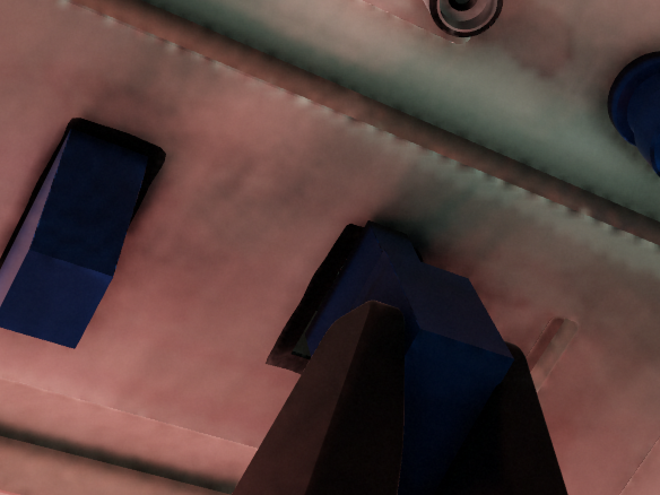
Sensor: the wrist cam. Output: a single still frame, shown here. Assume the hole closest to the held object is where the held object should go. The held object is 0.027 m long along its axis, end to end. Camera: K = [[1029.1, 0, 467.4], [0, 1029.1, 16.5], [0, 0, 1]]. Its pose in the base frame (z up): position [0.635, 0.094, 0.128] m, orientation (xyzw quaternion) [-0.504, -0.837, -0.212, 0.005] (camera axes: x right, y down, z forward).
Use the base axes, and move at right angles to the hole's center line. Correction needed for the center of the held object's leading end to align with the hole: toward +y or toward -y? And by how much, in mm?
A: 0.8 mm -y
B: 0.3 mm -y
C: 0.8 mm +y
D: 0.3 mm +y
C

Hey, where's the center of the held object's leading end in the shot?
(366, 287)

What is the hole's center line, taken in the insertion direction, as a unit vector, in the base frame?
[0.00, 0.00, -1.00]

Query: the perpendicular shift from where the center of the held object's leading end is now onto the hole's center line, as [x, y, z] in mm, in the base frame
[4.1, 0.8, 0.0]

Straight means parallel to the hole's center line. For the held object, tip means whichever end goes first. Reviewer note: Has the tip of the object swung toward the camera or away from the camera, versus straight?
The tip has swung 2° away from the camera.

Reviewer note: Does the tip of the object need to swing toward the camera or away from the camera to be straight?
The tip needs to swing 2° toward the camera.

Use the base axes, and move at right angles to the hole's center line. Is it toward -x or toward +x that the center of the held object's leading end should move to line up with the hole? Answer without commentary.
+x

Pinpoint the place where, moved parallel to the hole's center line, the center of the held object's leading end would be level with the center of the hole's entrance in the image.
(365, 283)

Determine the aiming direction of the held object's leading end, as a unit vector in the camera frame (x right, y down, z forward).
[-0.30, -0.30, 0.90]

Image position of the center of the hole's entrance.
(355, 309)

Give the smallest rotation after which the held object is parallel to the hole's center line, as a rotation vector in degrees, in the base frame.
[3, 4, 0]

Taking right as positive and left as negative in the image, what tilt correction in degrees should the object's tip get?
5°

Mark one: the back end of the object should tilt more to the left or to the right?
left

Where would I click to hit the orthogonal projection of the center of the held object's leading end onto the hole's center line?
(356, 314)

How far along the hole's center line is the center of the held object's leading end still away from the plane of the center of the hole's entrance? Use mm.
1.0 mm

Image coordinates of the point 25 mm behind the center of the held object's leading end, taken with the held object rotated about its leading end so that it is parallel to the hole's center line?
(397, 425)

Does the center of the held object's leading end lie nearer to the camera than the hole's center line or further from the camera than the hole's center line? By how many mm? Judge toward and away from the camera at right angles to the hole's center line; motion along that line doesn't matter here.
nearer, 3.7 mm

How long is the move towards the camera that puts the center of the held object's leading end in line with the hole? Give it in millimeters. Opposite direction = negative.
-3.7

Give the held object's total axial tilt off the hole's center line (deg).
5°
